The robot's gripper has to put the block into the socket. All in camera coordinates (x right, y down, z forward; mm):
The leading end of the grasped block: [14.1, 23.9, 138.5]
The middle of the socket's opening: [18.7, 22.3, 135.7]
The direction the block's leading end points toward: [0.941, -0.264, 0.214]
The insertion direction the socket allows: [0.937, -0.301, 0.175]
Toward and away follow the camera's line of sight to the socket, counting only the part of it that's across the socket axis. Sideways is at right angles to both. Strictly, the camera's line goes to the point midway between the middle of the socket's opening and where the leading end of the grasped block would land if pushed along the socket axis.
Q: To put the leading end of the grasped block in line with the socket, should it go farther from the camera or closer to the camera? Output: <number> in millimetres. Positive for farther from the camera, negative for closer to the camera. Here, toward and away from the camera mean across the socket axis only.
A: -3.6

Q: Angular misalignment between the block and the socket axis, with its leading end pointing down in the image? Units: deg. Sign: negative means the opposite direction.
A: 2

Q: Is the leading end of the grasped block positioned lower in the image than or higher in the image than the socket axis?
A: Higher
